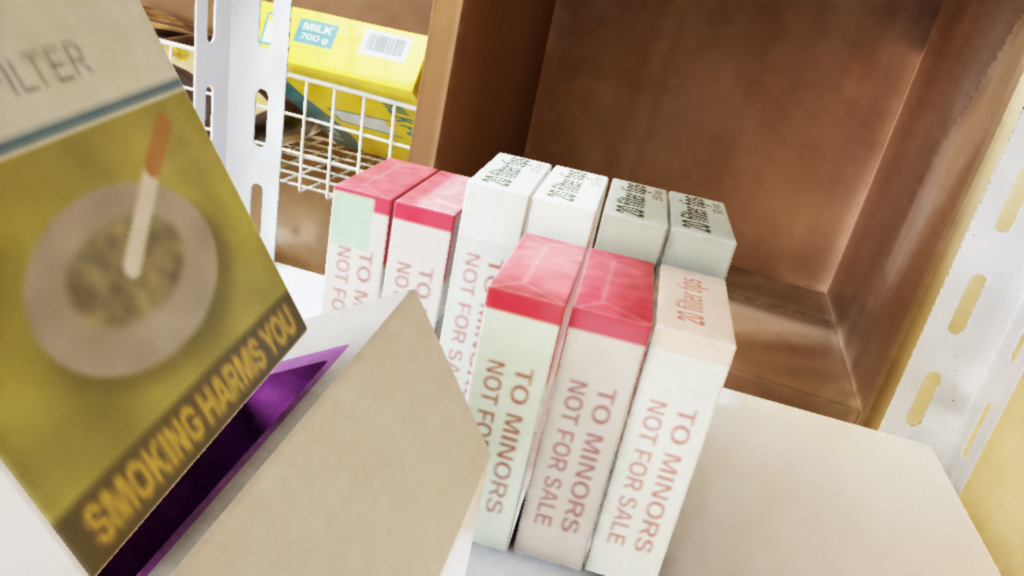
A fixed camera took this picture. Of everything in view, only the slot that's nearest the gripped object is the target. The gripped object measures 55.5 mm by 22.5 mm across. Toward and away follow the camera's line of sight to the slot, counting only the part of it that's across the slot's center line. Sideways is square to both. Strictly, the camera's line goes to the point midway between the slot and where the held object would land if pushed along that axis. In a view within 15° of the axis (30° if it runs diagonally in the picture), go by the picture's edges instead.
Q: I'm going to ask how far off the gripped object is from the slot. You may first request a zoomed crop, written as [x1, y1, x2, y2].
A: [0, 36, 540, 576]
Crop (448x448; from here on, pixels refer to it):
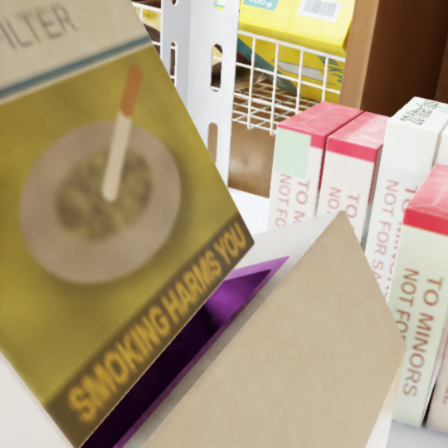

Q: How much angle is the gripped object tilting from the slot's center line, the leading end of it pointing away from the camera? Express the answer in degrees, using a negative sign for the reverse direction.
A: 4

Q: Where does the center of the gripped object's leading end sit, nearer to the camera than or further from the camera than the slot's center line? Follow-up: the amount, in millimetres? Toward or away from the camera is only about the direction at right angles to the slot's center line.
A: 4.9 mm nearer

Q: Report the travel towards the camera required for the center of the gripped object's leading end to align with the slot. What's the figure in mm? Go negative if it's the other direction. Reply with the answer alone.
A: -4.9

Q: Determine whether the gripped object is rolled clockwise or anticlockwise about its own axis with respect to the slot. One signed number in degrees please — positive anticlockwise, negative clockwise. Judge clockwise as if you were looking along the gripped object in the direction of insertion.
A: 1

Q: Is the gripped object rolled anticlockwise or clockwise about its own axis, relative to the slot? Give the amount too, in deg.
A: 1 degree anticlockwise

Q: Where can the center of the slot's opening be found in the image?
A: [155, 356]

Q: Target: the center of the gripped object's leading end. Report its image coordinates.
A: [138, 334]

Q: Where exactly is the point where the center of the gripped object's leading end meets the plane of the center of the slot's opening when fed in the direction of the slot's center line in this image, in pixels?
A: [157, 365]

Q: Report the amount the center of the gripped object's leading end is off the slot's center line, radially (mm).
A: 4.9
